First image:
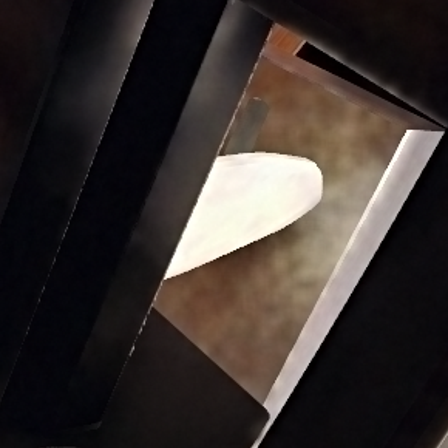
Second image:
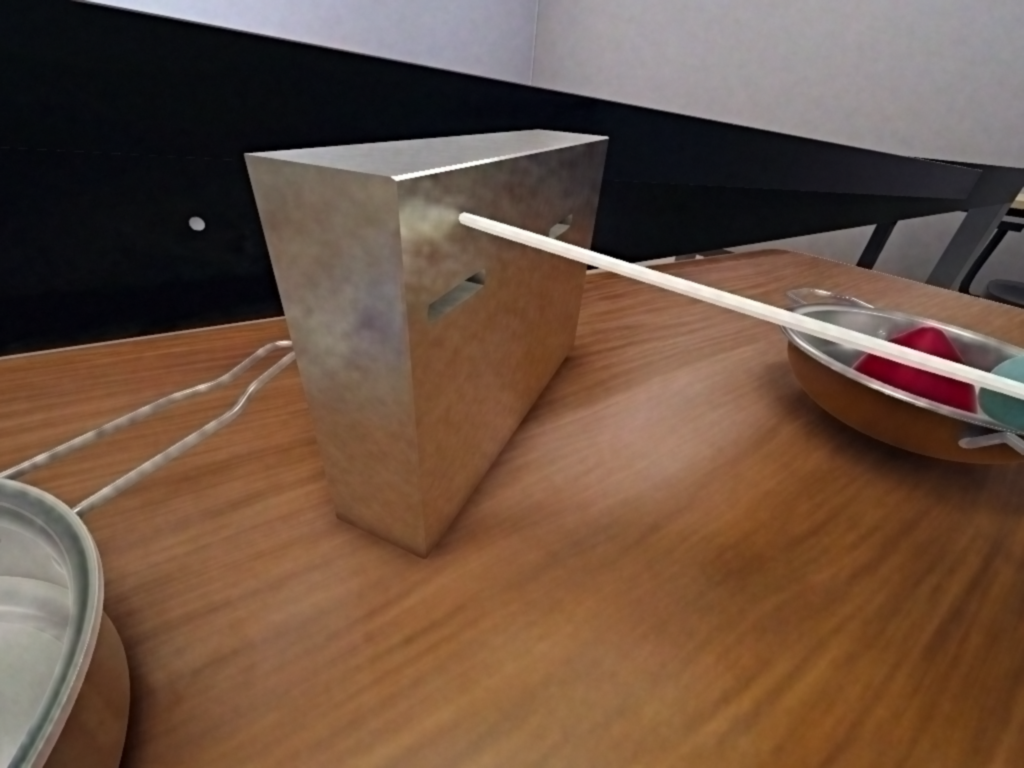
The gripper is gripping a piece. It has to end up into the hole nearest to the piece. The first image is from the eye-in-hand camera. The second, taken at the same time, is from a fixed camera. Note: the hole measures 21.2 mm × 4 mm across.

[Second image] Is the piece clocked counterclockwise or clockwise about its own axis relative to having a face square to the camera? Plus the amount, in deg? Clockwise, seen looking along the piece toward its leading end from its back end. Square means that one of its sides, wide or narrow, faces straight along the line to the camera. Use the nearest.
Clockwise, 1.2°
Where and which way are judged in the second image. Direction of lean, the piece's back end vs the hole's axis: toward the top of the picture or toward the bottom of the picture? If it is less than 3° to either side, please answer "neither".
Down
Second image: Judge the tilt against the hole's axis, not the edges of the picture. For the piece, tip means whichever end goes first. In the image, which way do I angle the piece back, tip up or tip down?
Tip down
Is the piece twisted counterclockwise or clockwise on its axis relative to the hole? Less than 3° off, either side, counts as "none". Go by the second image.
Clockwise
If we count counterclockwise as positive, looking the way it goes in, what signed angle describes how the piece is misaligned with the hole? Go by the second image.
-19.3°
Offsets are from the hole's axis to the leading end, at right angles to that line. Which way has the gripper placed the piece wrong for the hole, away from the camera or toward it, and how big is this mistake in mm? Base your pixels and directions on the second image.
Toward the camera, 6.3 mm.
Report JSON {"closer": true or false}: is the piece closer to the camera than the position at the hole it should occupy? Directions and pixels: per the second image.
{"closer": true}
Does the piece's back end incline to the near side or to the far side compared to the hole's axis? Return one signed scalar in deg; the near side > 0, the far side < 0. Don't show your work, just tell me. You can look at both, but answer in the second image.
-10.6
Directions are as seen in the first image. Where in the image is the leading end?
[314, 200]
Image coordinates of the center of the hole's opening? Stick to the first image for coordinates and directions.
[231, 165]
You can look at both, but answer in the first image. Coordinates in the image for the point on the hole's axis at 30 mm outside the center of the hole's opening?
[140, 167]
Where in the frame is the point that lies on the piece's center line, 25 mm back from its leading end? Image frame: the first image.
[213, 215]
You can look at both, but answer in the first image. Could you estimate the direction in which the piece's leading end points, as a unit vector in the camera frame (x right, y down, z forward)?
[0.66, -0.11, 0.75]
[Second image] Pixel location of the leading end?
[460, 217]
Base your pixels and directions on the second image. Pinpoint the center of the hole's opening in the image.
[459, 294]
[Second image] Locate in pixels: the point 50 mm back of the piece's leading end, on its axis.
[764, 317]
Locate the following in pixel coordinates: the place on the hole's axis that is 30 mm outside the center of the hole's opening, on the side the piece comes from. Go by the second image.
[619, 333]
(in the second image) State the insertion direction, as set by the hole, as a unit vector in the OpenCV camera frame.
[-0.91, -0.28, 0.30]
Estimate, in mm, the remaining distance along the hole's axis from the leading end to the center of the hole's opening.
1.1 mm
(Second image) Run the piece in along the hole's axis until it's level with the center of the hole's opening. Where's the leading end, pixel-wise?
[454, 216]
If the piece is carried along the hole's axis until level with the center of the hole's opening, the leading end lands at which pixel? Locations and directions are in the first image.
[316, 200]
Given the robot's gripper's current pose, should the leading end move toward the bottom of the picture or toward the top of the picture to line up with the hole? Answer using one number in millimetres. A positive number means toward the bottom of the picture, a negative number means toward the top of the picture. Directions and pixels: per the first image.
-6.0
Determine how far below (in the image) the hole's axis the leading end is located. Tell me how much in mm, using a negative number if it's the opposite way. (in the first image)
6.0
